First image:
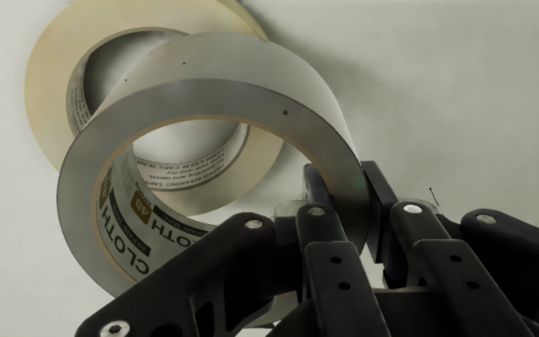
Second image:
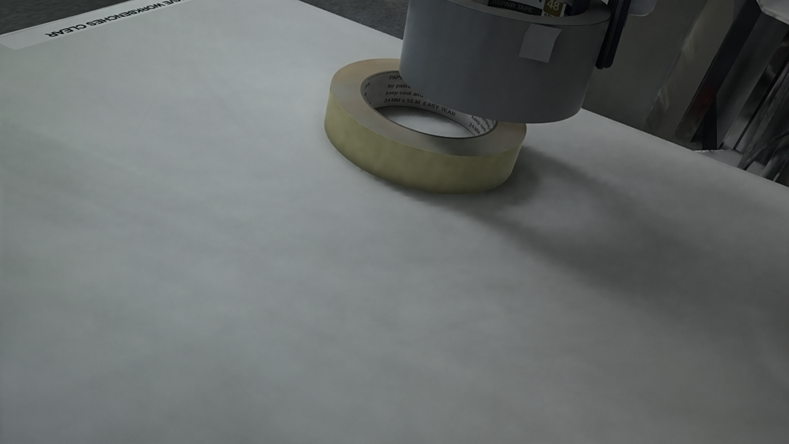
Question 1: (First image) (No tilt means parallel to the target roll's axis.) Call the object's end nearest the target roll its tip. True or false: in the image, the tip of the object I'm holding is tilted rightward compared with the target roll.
True

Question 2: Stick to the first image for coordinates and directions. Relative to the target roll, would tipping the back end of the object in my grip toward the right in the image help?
Yes

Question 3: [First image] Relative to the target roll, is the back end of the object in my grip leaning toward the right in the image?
No

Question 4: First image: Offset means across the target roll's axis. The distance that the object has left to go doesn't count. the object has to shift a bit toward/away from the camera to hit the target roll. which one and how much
toward, 0.9 mm

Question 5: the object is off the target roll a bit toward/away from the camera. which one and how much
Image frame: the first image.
away, 0.9 mm

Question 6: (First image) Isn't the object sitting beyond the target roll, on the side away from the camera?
Yes

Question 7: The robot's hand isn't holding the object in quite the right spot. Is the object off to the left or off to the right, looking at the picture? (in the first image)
It's off to the right.

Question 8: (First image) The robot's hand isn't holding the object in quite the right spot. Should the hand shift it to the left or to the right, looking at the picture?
It should shift it to the left.

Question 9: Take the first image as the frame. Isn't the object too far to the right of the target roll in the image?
Yes
